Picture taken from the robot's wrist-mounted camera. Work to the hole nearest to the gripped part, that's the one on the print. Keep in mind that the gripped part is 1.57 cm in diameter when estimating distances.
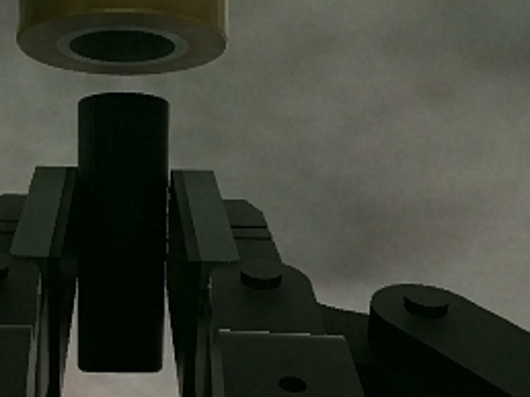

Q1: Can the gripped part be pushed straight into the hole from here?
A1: No. Move the gripped part 9.7 mm to the near side. Then push it straight in.
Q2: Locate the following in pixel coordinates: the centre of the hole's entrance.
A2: [122, 47]
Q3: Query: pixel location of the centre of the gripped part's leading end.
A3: [123, 103]
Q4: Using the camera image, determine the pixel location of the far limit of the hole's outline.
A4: [122, 62]
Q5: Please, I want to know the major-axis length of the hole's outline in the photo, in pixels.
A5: 107 px
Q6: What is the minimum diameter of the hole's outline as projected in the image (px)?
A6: 32 px
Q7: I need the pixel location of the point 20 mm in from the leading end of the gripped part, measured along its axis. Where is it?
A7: [122, 222]
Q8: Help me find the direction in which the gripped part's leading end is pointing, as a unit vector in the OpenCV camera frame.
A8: [0.02, -0.97, 0.26]
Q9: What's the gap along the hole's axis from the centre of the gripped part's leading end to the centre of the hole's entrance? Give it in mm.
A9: 7.0 mm
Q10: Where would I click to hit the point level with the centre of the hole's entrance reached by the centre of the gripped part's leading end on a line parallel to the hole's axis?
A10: [124, 64]
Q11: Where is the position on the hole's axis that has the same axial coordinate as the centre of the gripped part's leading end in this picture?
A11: [121, 88]
